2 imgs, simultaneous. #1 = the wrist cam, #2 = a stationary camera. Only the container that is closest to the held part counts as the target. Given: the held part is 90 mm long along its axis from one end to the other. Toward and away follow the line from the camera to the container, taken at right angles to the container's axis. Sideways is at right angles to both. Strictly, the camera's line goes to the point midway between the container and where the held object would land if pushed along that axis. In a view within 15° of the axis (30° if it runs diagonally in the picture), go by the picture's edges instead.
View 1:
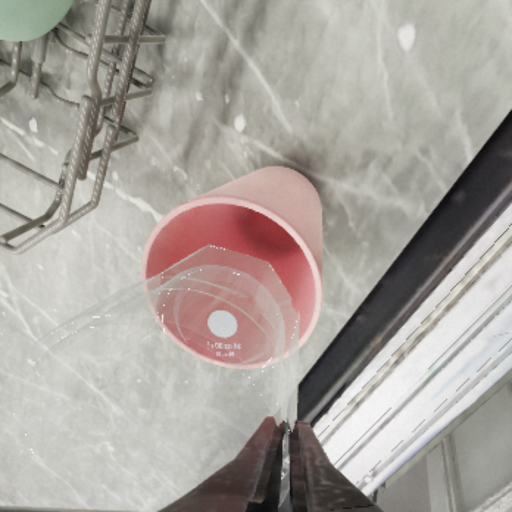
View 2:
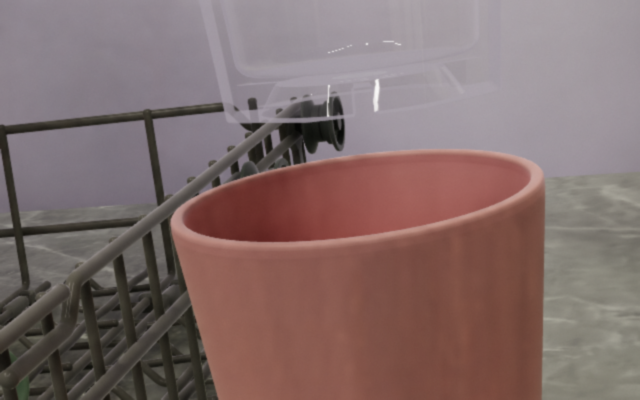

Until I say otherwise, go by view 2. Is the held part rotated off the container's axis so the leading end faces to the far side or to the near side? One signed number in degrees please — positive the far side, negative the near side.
-4

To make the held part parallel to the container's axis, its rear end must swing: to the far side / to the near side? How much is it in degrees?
4° to the near side

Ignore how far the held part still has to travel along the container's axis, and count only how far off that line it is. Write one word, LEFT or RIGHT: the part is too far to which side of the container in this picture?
RIGHT

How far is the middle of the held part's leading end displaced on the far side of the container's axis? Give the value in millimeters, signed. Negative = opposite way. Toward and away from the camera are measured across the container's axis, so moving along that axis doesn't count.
-1.7

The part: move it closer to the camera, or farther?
Farther

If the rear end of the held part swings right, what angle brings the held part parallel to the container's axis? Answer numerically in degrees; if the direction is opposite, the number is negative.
-1
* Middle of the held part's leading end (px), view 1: (226, 318)
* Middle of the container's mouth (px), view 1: (229, 291)
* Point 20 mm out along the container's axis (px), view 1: (217, 310)
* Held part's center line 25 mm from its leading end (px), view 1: (210, 344)
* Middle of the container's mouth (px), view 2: (355, 191)
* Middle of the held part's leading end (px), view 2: (362, 102)
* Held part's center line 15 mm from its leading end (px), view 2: (355, 37)
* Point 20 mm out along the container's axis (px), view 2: (344, 107)
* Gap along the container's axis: 21.1 mm
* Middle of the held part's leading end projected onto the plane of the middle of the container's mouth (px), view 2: (374, 190)
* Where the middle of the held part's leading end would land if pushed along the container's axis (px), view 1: (237, 297)

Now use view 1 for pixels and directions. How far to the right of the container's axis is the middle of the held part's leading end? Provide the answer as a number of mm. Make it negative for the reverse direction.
4.6

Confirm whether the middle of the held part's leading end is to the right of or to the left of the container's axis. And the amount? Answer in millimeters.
4.6 mm right
